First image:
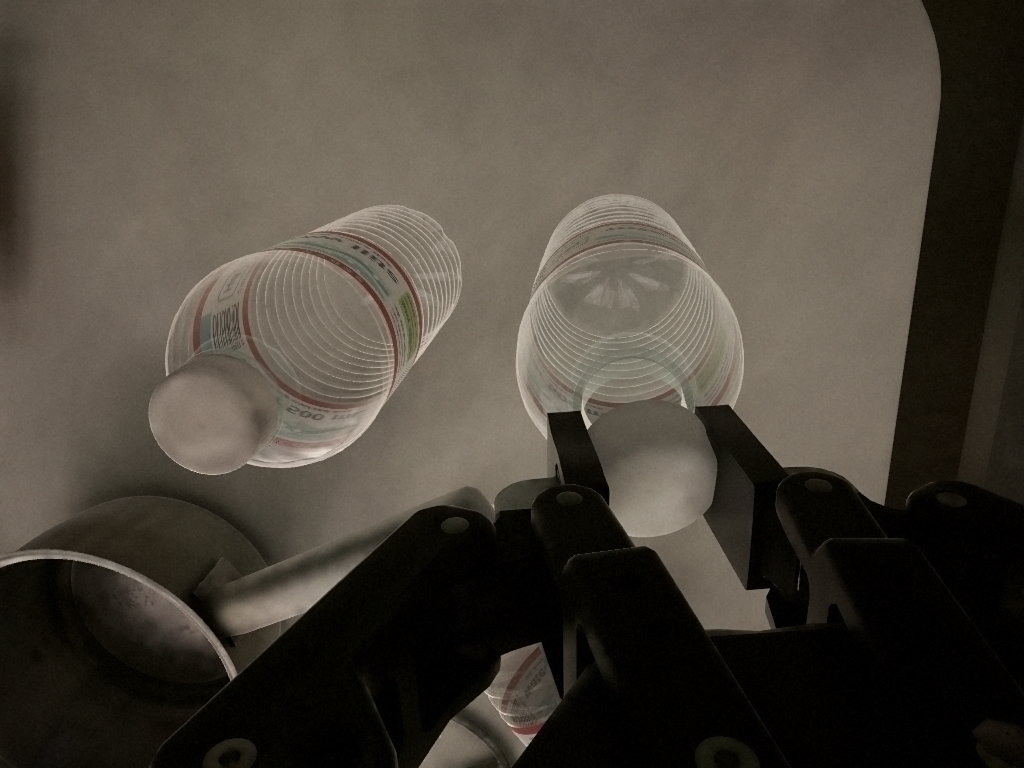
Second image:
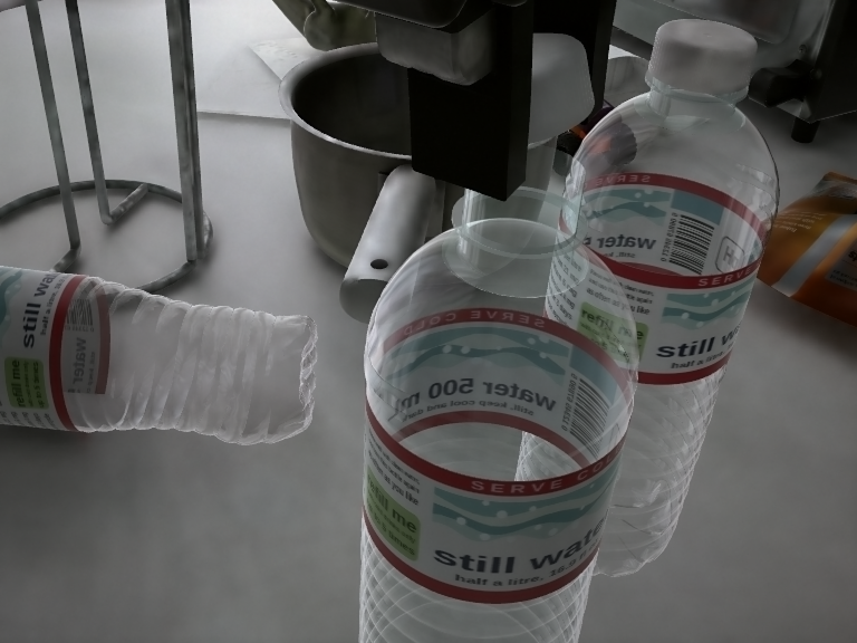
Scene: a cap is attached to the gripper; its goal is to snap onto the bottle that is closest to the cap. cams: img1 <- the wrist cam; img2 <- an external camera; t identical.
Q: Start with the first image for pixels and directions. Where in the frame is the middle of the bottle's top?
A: (632, 407)

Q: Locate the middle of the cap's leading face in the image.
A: (642, 454)

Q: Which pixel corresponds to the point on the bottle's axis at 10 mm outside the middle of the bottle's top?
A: (635, 423)

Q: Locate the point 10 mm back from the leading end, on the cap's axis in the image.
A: (652, 485)

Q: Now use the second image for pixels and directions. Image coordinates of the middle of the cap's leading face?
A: (522, 114)

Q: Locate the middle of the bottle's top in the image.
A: (520, 216)

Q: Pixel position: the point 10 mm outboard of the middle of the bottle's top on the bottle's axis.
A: (525, 173)

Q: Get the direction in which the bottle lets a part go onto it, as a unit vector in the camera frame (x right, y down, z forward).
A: [-0.06, 0.81, 0.59]

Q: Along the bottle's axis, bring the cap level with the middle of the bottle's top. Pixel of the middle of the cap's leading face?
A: (509, 215)

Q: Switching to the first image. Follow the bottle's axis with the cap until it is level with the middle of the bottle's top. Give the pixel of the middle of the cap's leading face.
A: (636, 414)

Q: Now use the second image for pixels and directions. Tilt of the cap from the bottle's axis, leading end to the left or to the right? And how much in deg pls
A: 17 degrees right

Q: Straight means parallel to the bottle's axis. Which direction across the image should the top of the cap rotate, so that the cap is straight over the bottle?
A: Right

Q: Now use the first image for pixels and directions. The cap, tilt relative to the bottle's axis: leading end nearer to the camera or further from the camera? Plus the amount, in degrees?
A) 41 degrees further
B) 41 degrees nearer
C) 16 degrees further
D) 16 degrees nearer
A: D

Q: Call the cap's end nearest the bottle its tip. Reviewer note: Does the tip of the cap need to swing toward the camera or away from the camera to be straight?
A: The tip needs to swing 16° away from the camera.
